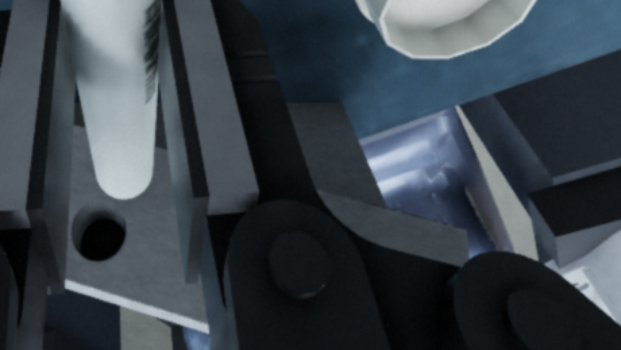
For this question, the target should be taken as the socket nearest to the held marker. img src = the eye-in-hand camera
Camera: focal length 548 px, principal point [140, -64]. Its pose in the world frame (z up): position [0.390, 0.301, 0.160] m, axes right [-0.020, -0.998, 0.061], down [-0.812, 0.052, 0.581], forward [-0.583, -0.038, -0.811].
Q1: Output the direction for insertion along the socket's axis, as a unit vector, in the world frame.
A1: [-0.95, 0.00, -0.30]

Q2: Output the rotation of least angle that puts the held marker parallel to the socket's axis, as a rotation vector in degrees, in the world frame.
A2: [0, -3, 0]

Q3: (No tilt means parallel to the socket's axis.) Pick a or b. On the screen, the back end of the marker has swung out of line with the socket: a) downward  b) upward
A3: b

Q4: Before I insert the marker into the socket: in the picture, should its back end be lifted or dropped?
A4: Dropped

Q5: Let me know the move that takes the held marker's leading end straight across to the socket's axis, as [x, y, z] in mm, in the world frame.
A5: [-2.5, 9.0, 7.9]

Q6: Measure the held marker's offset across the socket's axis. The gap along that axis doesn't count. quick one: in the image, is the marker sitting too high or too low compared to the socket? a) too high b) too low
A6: a

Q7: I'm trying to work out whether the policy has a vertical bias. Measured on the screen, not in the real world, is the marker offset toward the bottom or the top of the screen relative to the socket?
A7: Top

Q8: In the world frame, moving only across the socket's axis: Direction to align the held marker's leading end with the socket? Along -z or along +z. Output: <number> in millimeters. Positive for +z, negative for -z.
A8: 8

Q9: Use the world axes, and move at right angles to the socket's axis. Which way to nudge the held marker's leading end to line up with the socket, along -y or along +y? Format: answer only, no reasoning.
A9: +y
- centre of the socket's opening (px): [98, 229]
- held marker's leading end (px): [124, 169]
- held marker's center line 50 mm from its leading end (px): [118, 89]
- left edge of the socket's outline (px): [71, 229]
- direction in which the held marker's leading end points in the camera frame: [0.00, 0.64, 0.77]
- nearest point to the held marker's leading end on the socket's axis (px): [90, 206]
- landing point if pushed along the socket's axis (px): [126, 197]
